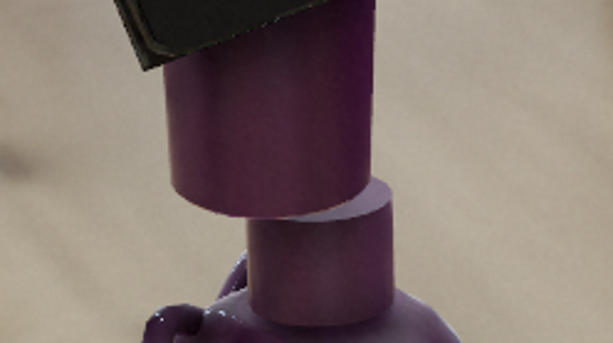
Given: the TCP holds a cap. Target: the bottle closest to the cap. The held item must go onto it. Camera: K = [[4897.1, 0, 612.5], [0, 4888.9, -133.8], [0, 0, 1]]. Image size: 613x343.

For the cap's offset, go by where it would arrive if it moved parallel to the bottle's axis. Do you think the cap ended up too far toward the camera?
Yes
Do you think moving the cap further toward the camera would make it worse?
Yes
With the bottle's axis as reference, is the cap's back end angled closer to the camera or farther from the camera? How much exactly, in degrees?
Closer, 1°
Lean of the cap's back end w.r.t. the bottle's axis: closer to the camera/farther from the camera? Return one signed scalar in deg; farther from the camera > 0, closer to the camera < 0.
-1
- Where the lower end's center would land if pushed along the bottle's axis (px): (272,235)
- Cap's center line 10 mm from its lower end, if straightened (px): (266,60)
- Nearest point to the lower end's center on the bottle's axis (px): (316,145)
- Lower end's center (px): (270,184)
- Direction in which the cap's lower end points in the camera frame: [-0.01, 0.95, 0.31]
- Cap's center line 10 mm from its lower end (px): (268,61)
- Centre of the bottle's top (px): (318,195)
